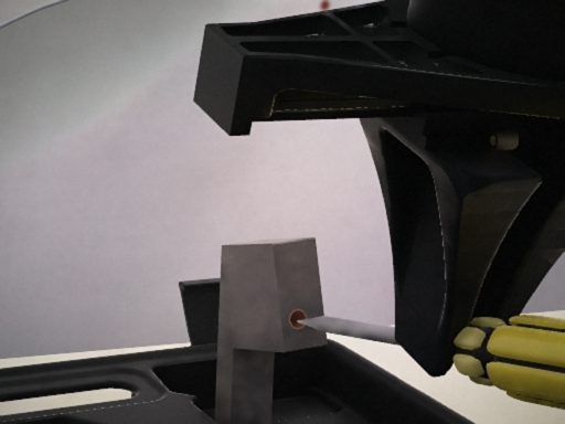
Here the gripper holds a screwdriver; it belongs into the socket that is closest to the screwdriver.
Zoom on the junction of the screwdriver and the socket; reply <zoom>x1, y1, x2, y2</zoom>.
<zoom>250, 250, 370, 370</zoom>
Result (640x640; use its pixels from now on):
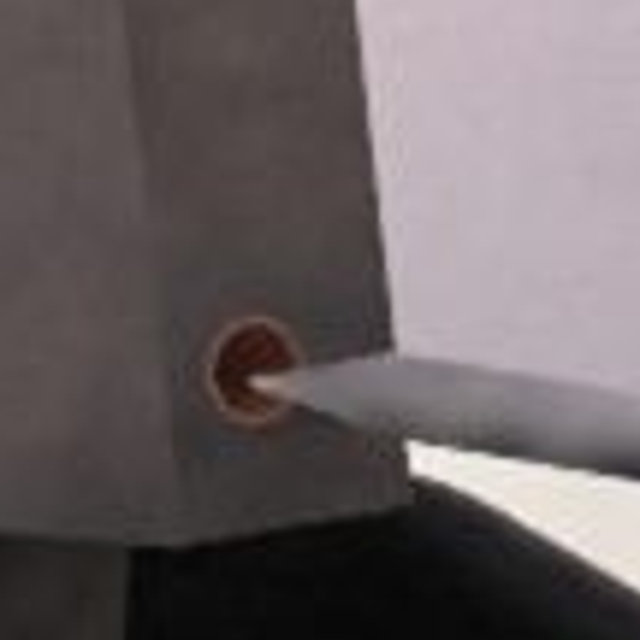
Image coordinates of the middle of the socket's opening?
[255, 370]
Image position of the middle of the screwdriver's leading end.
[288, 378]
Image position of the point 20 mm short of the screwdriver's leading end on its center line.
[463, 406]
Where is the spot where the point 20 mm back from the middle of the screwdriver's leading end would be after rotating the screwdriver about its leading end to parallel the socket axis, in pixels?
[467, 387]
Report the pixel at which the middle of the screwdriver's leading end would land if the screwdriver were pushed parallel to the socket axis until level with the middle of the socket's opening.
[227, 375]
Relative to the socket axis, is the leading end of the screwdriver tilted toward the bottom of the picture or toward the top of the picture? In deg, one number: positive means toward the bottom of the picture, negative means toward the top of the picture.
-3
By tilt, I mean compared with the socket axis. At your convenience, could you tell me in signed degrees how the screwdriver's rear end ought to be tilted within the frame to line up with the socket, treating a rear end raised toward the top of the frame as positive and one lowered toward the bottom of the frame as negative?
+3°
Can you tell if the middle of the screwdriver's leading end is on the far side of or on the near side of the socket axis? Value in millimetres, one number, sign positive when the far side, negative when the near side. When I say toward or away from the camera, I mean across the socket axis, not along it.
-1.9
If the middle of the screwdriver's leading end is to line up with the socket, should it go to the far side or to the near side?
far side
